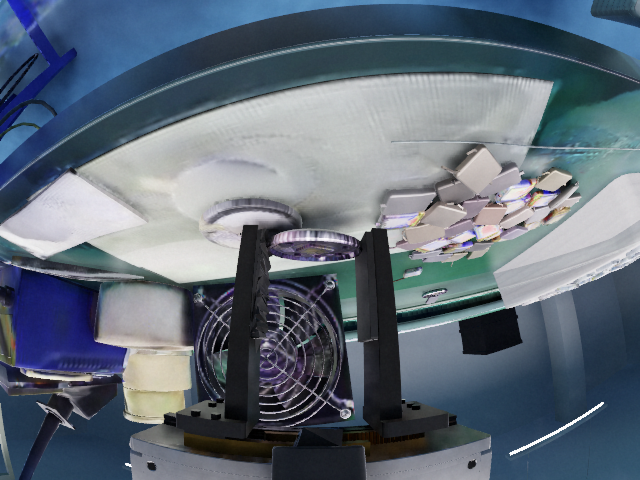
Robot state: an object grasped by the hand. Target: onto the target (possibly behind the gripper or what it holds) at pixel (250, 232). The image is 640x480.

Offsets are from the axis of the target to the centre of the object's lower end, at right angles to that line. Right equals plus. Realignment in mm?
-30.0 mm
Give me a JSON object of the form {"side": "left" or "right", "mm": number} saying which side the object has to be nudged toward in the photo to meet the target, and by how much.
{"side": "left", "mm": 30.0}
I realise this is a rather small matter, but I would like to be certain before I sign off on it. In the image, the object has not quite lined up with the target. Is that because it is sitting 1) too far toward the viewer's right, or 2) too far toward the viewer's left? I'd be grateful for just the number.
1
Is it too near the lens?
Yes
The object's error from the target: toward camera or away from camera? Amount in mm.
Toward camera, 4.3 mm.
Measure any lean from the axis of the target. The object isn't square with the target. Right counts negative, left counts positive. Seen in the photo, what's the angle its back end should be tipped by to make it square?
-7°
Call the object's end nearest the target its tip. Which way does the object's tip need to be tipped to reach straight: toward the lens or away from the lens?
Away from the lens, by 8°.
